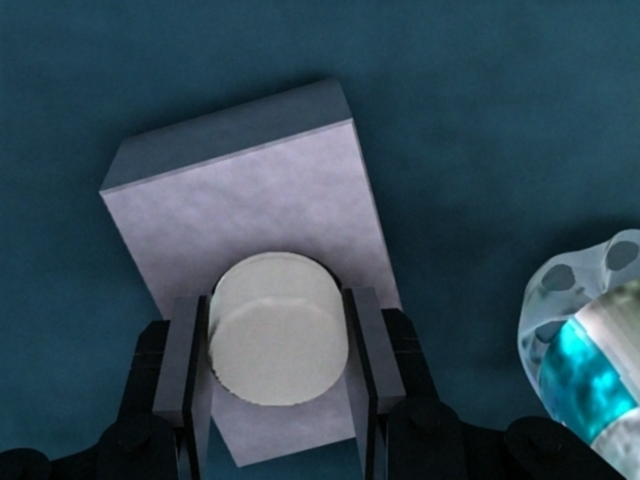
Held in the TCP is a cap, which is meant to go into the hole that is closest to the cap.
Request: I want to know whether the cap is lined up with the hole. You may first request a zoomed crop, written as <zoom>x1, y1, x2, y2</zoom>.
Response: <zoom>190, 210, 430, 450</zoom>
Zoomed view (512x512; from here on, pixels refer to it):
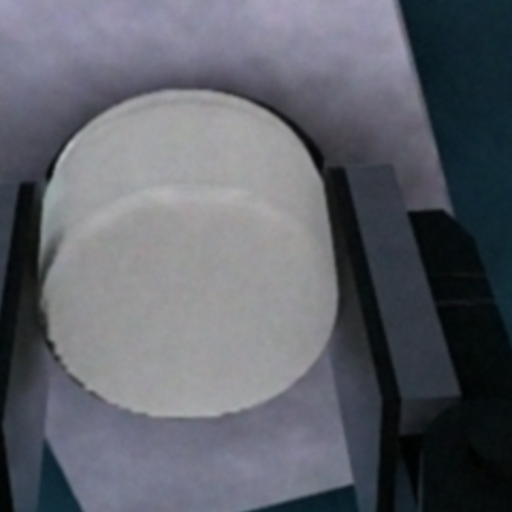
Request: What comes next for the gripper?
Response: Shift the cap 2.1 mm farther from the camera. Then guide it straight in.
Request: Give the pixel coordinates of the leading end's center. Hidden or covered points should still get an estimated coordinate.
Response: (185, 202)
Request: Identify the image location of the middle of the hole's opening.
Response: (188, 215)
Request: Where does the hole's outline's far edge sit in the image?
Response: (194, 329)
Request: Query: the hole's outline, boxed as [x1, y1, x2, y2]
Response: [39, 88, 335, 328]
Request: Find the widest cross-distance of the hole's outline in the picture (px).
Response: 298
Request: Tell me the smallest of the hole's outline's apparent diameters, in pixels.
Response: 240
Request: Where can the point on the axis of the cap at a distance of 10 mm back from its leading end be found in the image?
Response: (187, 258)
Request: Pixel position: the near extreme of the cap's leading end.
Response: (179, 86)
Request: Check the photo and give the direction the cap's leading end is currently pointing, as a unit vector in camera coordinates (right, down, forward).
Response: [-0.08, -0.50, 0.86]
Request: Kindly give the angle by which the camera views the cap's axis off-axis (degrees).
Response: 35.6
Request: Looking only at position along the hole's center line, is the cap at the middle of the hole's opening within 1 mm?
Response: yes
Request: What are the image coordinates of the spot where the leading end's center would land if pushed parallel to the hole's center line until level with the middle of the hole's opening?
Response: (185, 200)
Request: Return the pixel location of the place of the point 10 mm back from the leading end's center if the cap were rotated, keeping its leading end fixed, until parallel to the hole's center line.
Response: (188, 259)
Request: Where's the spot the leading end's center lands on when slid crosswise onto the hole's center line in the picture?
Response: (188, 218)
